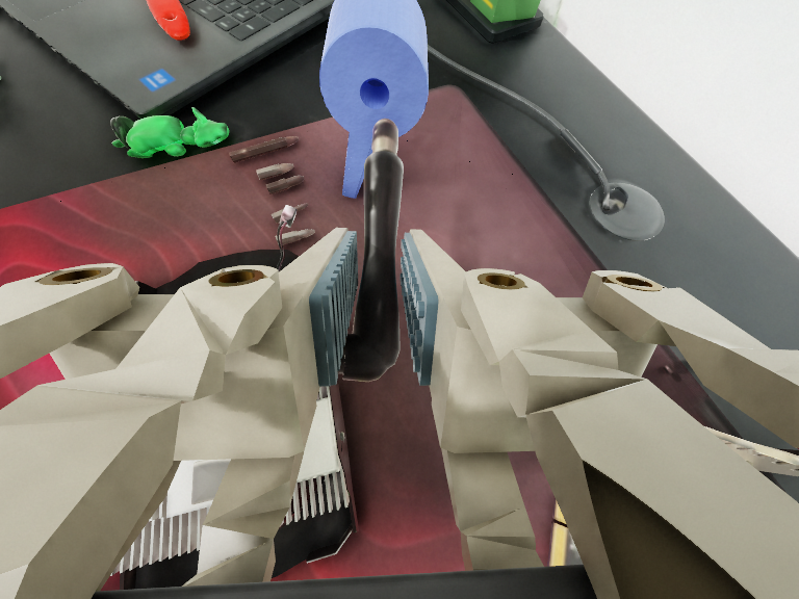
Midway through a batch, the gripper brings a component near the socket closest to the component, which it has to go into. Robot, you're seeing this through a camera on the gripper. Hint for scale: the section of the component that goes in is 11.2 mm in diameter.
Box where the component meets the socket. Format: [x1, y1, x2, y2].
[250, 20, 460, 230]
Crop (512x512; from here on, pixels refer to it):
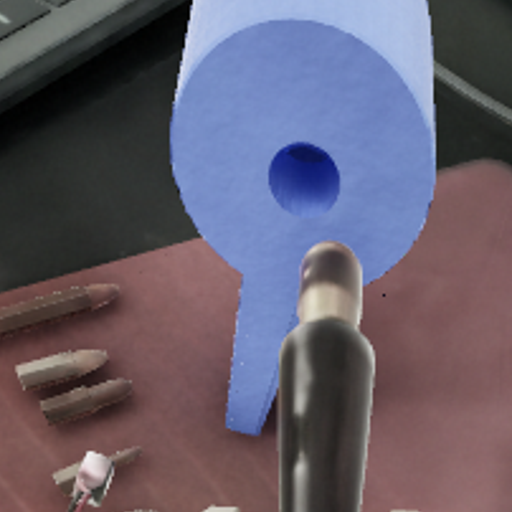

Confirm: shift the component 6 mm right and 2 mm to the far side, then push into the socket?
Not yet. That move goes the wrong way. Move the component 6 mm left and 2 mm to the far side. Then push it straight in.
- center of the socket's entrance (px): (304, 182)
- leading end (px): (331, 264)
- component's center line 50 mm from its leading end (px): (318, 489)
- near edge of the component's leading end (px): (334, 236)
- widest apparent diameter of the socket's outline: 78 px
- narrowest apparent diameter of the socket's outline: 70 px
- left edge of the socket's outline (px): (268, 177)
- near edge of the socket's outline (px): (306, 142)
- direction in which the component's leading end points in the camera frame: [0.02, -0.93, 0.38]
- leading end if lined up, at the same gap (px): (298, 270)
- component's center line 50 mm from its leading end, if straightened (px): (321, 494)
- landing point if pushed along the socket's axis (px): (335, 175)
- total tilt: 2°
